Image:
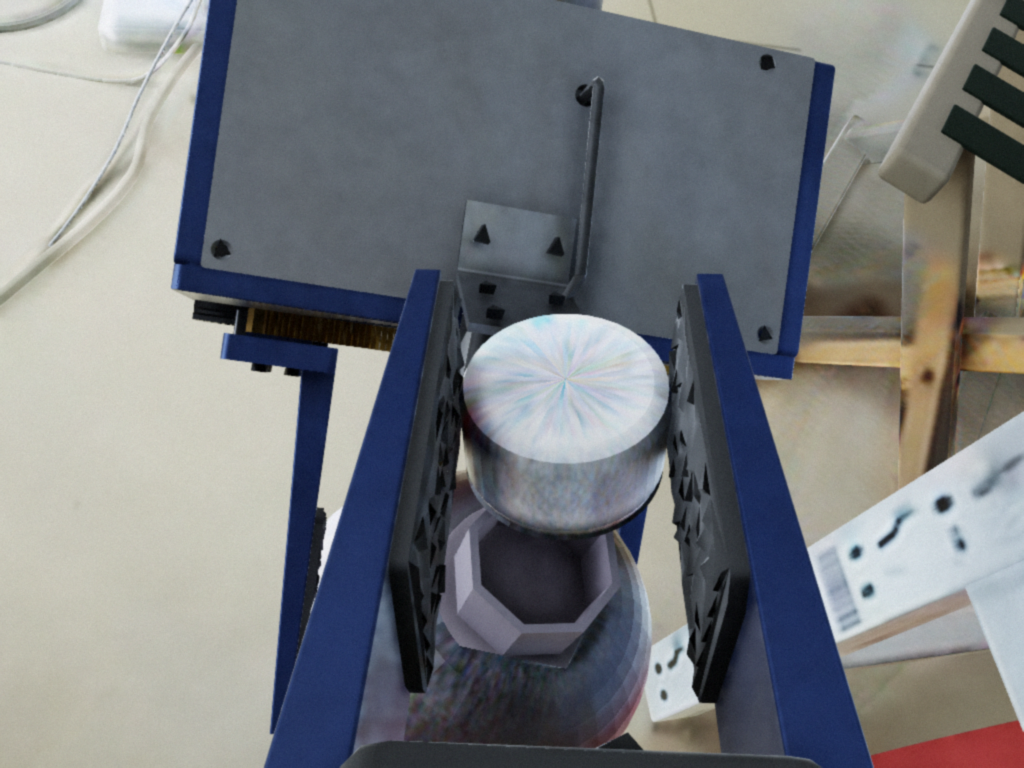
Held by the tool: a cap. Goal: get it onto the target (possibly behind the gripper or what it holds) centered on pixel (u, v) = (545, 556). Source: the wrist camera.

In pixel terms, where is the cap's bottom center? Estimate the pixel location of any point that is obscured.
(564, 457)

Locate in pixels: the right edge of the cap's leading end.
(662, 450)

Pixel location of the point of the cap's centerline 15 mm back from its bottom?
(564, 394)

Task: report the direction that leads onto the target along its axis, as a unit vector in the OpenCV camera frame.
[-0.23, 0.49, 0.84]

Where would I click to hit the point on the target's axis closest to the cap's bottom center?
(561, 535)

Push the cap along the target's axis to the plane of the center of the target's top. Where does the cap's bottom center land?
(548, 481)

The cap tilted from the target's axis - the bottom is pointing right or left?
right

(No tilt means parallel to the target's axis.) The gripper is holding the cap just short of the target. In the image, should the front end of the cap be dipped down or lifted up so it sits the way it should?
up

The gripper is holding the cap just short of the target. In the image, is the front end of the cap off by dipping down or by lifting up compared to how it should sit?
down

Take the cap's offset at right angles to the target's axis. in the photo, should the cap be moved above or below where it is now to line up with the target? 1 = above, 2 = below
2

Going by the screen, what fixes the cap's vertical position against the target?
Bring it lower

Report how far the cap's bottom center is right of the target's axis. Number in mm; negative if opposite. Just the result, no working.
0.8

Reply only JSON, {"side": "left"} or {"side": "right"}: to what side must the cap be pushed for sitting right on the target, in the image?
{"side": "left"}
